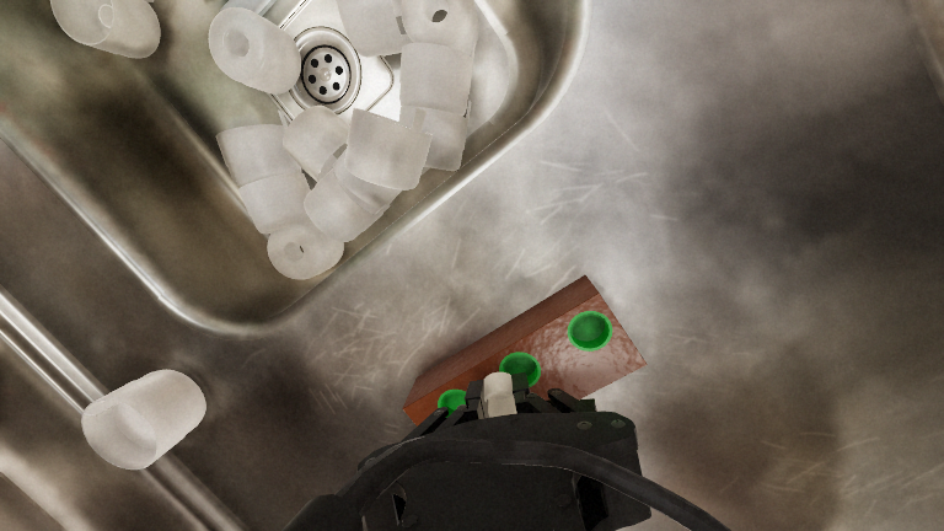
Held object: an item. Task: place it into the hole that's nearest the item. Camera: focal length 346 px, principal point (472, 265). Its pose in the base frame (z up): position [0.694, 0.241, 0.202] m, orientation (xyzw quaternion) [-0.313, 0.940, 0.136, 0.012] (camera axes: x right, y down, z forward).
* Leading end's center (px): (499, 385)
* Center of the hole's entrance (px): (519, 370)
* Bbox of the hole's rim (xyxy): [502, 354, 537, 386]
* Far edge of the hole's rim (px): (519, 386)
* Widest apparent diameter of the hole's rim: 36 px
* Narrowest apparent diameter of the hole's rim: 31 px
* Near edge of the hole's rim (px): (520, 354)
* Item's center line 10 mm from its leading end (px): (500, 399)
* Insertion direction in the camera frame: [0.11, -0.25, 0.96]
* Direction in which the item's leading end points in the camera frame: [0.02, -0.39, 0.92]
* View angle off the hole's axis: 31°
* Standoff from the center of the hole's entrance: 10.4 mm
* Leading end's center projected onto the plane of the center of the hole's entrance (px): (500, 374)
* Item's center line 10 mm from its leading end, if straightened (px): (498, 397)

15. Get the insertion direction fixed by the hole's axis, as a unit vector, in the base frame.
[0.00, 0.00, -1.00]

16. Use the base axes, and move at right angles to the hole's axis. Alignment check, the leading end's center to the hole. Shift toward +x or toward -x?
-x

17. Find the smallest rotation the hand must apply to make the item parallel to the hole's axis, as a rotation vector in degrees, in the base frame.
[4, 9, 0]

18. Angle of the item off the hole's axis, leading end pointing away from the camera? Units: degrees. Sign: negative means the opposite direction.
-8

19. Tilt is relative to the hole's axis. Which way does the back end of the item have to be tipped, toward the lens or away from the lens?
Toward the lens

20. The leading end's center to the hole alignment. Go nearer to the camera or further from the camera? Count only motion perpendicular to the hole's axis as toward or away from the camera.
Nearer

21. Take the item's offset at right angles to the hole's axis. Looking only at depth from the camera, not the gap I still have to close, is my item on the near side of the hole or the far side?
It's on the far side.

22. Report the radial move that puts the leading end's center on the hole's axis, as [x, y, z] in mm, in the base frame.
[-7.0, -8.4, 0.0]

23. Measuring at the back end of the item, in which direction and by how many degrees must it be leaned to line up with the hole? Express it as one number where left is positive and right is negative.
+5°

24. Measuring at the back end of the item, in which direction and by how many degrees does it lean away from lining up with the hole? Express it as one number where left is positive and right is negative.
-5°
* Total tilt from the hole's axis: 10°
